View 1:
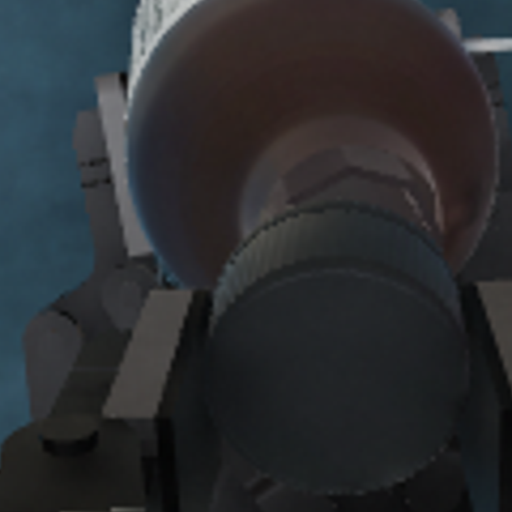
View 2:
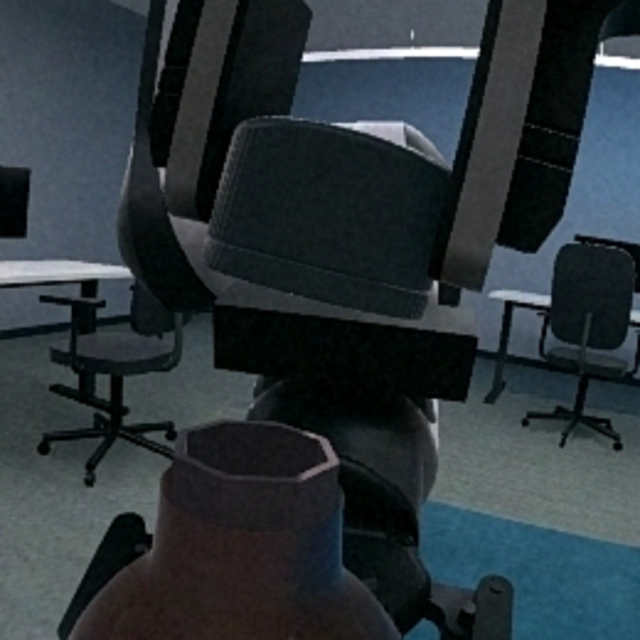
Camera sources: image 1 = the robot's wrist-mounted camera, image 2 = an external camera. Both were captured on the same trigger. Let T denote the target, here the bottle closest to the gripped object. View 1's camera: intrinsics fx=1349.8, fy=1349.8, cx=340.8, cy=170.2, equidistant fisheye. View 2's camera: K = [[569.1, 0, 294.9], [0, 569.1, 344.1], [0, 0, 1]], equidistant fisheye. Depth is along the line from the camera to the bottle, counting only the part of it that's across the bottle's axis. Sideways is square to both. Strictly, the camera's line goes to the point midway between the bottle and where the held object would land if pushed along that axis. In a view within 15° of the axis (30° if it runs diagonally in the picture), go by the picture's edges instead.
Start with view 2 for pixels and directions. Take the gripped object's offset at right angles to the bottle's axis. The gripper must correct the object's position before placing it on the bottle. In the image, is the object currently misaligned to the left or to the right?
To the right
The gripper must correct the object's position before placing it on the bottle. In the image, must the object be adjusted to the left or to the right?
To the left
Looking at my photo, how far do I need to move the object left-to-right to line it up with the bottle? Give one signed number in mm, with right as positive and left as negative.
-6.0 mm
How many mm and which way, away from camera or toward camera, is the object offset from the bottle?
2.2 mm toward the camera.
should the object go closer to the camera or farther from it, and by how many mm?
farther from the camera, 2.2 mm
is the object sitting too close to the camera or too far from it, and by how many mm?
too close to the camera, 2.2 mm
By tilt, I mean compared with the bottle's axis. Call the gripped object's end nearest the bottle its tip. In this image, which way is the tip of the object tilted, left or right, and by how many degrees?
Left, 9 degrees
